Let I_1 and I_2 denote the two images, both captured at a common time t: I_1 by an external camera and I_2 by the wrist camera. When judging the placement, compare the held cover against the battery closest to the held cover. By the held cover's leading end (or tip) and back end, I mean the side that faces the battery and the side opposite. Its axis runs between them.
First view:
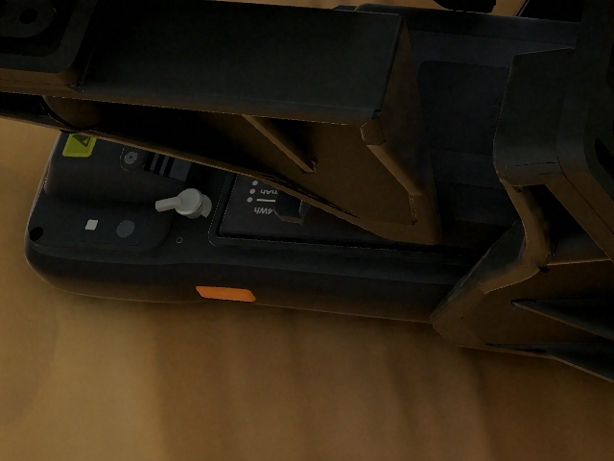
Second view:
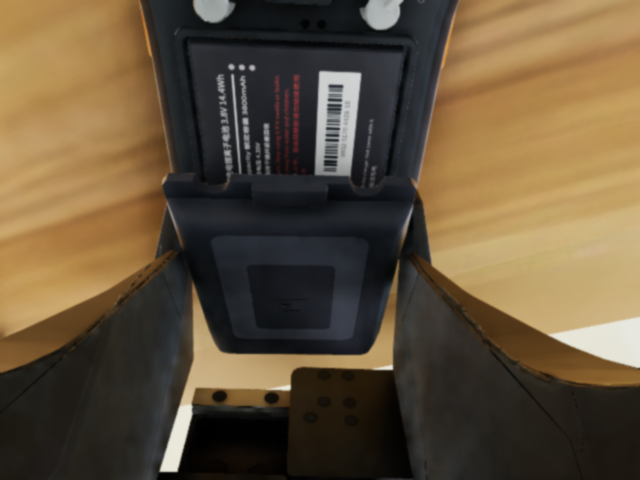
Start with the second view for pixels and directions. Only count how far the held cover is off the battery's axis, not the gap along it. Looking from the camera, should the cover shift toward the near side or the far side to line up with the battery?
Near side
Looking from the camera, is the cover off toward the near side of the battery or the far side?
Far side
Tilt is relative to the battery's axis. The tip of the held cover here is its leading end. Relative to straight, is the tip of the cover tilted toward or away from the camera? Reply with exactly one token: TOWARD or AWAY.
TOWARD
